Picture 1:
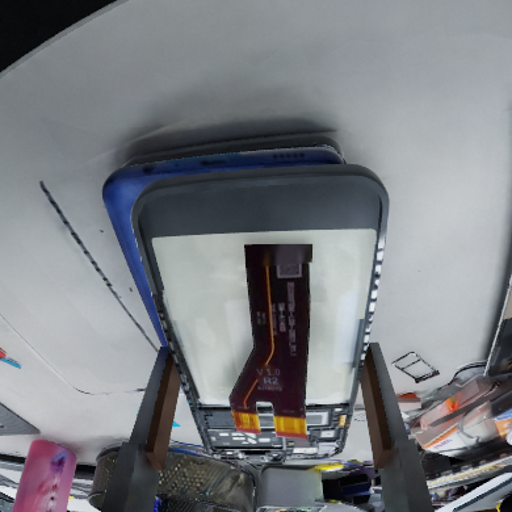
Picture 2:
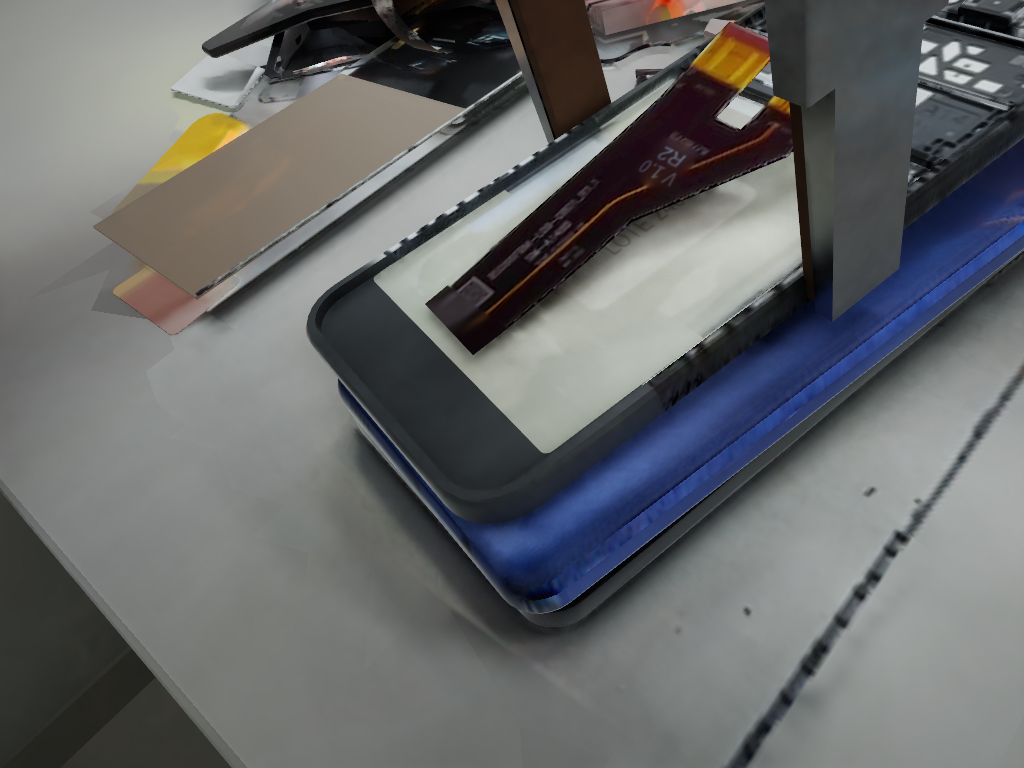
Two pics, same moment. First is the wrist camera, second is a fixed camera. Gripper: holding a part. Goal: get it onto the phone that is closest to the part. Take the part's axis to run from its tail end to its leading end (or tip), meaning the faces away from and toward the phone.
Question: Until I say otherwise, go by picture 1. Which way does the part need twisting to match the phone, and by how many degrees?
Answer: Counterclockwise, 2°
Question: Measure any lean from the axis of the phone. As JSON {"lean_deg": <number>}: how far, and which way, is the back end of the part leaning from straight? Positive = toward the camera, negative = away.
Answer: {"lean_deg": 4}
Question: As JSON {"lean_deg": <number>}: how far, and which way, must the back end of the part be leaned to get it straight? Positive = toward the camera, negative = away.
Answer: {"lean_deg": -4}
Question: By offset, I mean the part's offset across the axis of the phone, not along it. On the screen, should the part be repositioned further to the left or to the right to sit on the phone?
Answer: It should be repositioned further to the left.
